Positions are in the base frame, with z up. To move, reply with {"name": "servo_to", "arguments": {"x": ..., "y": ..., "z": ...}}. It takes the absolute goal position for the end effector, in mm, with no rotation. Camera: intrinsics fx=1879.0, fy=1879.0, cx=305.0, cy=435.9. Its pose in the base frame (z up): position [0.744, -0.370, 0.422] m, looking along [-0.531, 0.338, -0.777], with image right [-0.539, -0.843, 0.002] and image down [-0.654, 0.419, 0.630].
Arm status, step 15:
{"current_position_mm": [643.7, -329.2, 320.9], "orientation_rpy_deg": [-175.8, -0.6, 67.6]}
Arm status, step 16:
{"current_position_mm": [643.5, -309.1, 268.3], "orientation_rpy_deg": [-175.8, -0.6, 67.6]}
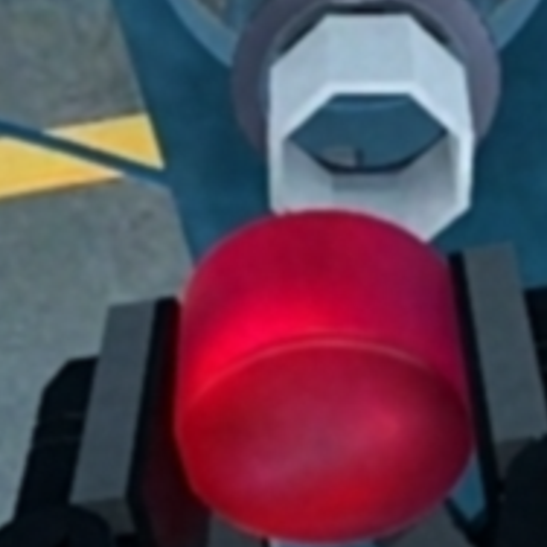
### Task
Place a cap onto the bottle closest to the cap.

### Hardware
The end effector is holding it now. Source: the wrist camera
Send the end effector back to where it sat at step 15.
{"name": "servo_to", "arguments": {"x": 643.7, "y": -329.2, "z": 320.9}}
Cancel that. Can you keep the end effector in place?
{"name": "servo_to", "arguments": {"x": 643.5, "y": -309.1, "z": 268.3}}
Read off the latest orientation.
[-175.8, -0.6, 67.6]
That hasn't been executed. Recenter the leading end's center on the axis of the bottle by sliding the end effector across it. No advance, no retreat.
{"name": "servo_to", "arguments": {"x": 644.4, "y": -316.3, "z": 268.3}}
